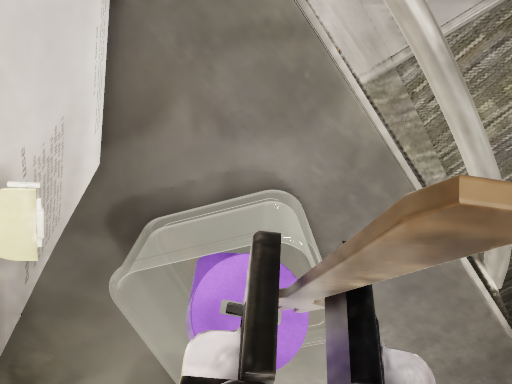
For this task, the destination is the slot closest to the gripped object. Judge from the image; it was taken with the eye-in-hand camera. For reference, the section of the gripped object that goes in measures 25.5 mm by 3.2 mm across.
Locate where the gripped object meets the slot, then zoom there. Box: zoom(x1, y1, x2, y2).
zoom(180, 134, 430, 384)
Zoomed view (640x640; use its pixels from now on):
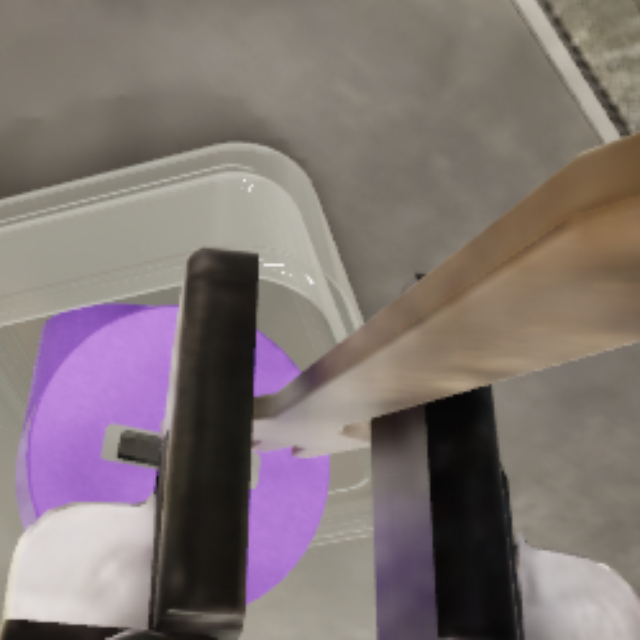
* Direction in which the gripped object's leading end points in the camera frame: [-0.10, 0.28, 0.96]
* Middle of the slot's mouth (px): [181, 456]

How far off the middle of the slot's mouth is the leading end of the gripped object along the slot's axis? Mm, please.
Hard to tell when looking along the axis: roughly 67 to 97 mm. A look from the side would settle it.
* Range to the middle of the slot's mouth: 29.0 cm
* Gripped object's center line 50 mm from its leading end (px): [288, 415]

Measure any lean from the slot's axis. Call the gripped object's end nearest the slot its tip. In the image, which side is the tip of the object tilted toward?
Right

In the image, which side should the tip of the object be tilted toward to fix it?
Left
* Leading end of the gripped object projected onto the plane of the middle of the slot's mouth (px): [156, 485]
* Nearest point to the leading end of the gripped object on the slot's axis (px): [269, 399]

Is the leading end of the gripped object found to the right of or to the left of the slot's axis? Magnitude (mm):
Left, 5.8 mm

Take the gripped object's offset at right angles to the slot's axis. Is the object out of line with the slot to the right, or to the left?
left

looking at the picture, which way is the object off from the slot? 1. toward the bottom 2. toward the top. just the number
1

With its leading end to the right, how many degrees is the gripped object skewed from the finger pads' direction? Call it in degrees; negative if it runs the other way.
-1
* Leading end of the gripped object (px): [235, 439]
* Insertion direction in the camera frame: [-0.19, 0.34, 0.92]
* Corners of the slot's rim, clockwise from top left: [121, 428], [246, 453], [242, 483], [116, 458]

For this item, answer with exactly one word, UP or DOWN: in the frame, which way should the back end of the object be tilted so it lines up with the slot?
UP

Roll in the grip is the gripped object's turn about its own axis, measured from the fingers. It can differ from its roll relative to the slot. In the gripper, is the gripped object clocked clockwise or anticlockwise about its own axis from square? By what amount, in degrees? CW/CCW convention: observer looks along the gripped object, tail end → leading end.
Clockwise, 1°

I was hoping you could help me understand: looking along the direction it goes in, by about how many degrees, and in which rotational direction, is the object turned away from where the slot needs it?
3° counterclockwise

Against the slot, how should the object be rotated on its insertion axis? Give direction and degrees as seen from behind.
Clockwise 3°
